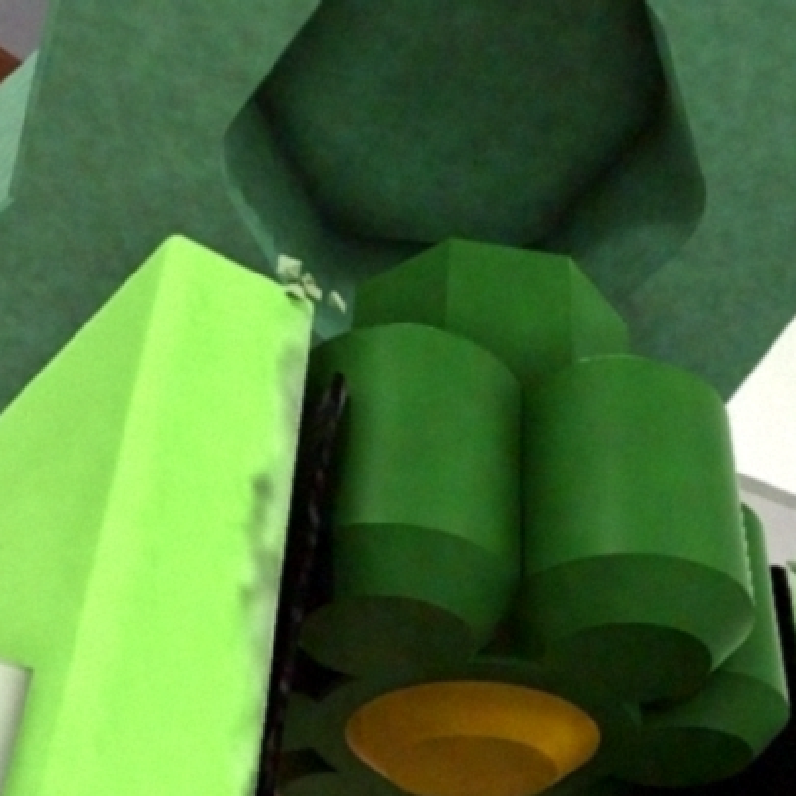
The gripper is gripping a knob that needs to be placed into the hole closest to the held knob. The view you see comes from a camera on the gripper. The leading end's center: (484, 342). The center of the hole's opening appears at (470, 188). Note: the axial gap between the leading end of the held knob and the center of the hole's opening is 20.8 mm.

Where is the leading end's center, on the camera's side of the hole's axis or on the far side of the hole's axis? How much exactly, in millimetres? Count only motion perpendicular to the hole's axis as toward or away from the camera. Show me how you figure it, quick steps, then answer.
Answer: Leading end at (484, 342), hole at (470, 188)
Gap along the axis ≈ 20.8 mm
Pushed straight in, it lands at (467, 192)
Its miss has a component of 4.1 px away from the camera
Scale that way ≈ 9.98 px/mm
Offset = 4.1 / 9.98 = 0.4 mm
So: 0.4 mm to the far side

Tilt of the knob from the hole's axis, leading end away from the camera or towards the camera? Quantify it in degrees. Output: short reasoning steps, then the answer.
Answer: If it were straight, the knob would be seen about 39° from end-on
It's seen about 47° from end-on
Its rear end leans 47 - 39 = 8° away from the camera, so its leading end points towards the camera
So: 8 degrees towards

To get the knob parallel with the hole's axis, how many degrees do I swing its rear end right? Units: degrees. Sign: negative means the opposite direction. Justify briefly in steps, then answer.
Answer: Leading end at (484, 342)
30 mm back along its center line: (473, 708)
If it were straight, that would be at (520, 670)
The difference has a component of 52.5 px left
At about 17.02 px/mm, that's 52.5 / 17.02 = 3.1 mm
Its rear end leans asin(3.1 / 30) = 6° that way, so its leading end points right
So: 6
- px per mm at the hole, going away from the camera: 10.0
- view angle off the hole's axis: 32 degrees
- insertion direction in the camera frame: [-0.08, -0.70, 0.70]
